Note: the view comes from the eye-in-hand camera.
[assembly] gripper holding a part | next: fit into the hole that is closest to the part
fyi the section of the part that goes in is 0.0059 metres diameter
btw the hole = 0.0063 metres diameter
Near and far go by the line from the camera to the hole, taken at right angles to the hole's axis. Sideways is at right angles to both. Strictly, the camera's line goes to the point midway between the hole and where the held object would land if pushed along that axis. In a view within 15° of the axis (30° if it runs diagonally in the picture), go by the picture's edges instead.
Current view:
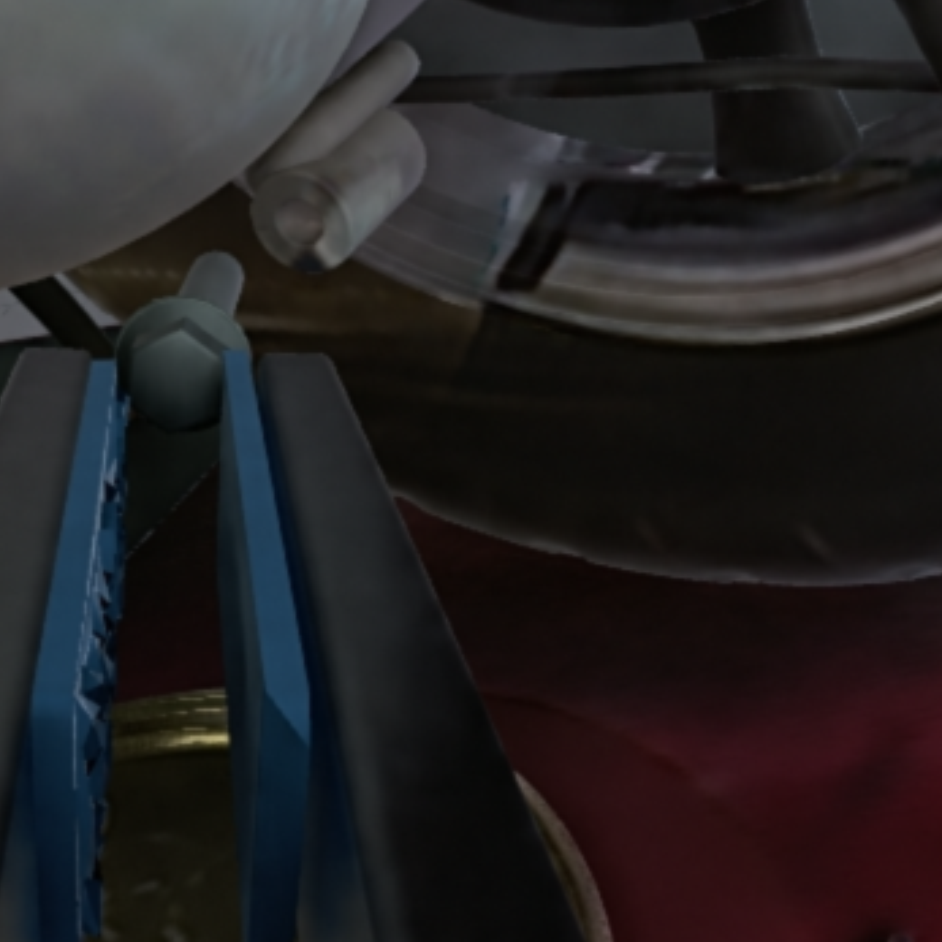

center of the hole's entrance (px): (299, 223)
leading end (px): (217, 275)
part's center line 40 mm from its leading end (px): (174, 384)
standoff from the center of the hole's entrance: 28.6 mm
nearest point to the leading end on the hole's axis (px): (188, 327)
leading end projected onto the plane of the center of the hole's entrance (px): (327, 175)
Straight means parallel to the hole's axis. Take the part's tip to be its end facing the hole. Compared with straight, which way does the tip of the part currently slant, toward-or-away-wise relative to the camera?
Away from the camera
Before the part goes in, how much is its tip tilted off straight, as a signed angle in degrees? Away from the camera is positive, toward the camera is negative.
+29°
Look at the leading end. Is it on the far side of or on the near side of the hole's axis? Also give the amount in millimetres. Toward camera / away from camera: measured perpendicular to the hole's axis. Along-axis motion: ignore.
near side, 8.6 mm
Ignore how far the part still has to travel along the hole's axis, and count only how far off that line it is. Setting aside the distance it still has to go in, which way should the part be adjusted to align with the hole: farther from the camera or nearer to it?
Farther
